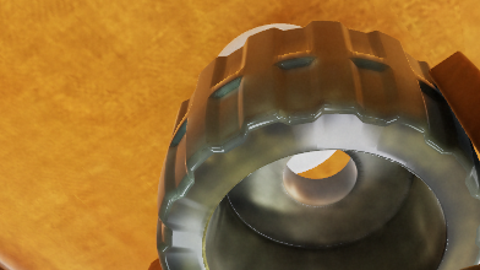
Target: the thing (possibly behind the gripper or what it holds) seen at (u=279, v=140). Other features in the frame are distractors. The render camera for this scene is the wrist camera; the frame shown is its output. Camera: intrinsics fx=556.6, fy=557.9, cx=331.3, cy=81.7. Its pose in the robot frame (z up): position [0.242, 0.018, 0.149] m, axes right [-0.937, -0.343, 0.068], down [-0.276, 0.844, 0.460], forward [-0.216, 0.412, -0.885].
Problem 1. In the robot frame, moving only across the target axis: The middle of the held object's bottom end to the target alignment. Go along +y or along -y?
+y

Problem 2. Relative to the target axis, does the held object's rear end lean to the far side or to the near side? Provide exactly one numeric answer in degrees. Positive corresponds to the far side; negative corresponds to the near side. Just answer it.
1

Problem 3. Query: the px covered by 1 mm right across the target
4.6

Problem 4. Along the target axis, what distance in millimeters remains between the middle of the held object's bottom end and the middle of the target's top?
0.8 mm

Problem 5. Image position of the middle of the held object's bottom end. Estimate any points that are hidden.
[317, 148]

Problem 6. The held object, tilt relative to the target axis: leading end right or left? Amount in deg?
Left, 1°

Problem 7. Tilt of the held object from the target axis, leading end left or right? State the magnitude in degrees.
Left, 1°

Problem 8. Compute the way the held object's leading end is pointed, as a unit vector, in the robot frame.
[0.02, -0.02, -1.00]

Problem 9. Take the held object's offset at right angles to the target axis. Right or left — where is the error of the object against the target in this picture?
Right

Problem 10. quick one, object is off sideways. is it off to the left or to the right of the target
to the right

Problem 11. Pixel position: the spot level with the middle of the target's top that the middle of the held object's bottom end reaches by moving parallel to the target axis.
[317, 146]

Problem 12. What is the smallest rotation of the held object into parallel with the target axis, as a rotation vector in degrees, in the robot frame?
[1, 1, 0]

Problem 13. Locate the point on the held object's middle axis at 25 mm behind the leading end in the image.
[325, 230]

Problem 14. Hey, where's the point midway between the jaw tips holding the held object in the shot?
[325, 190]

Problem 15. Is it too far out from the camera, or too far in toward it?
Too far out from the camera, 1.9 mm.

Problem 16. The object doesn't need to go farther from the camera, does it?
No, it doesn't.

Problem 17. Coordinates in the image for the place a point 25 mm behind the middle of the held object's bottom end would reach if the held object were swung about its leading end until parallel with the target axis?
[323, 228]
